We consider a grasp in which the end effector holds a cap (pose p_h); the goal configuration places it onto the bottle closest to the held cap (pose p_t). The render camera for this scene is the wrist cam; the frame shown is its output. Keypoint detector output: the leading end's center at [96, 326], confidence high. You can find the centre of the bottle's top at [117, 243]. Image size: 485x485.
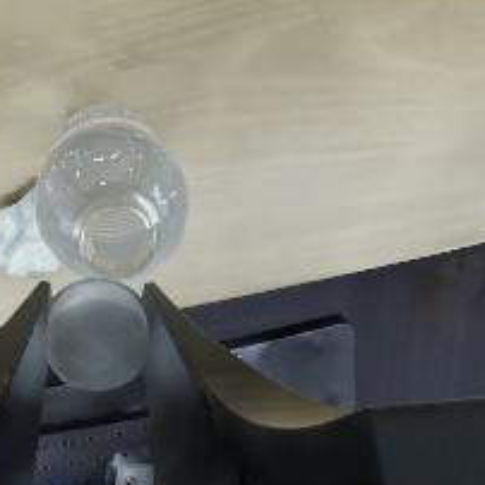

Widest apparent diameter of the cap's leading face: 107 px
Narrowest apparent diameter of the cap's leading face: 96 px
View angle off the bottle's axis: 19 degrees
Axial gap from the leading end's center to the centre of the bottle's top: 35.0 mm
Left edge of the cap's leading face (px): [43, 329]
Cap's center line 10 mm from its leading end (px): [97, 344]
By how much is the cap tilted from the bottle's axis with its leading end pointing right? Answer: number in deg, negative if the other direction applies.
0
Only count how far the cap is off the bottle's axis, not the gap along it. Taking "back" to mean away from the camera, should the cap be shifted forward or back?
forward
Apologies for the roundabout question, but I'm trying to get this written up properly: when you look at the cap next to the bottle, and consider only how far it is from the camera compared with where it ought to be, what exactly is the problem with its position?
It's too far from the camera
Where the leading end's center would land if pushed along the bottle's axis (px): [96, 276]
